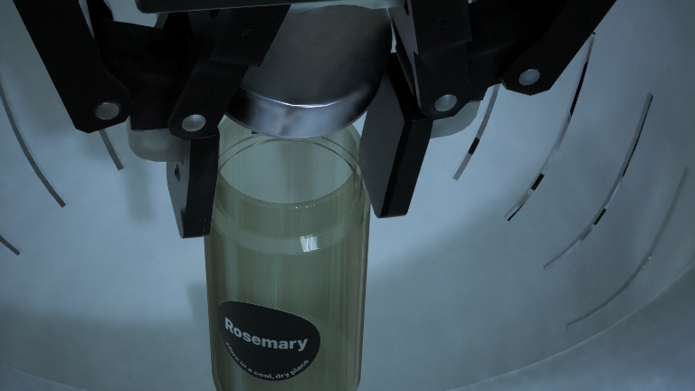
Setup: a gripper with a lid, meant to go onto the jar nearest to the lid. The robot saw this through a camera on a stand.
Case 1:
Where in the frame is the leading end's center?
(287, 58)

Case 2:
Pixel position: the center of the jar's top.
(286, 151)

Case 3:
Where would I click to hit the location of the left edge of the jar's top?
(206, 151)

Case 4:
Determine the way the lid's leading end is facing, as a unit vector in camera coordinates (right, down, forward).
[-0.18, 0.49, 0.85]

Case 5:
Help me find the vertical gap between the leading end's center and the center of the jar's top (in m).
0.0305 m

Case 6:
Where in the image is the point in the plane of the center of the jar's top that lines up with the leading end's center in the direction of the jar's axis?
(287, 152)

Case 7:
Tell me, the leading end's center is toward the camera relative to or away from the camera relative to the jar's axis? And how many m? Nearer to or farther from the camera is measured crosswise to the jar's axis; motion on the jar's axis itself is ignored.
Toward, 0.0005 m

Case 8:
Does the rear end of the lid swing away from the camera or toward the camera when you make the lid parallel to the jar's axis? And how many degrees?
Away, 14.5 degrees

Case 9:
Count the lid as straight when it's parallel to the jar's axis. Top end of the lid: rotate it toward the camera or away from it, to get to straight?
Away
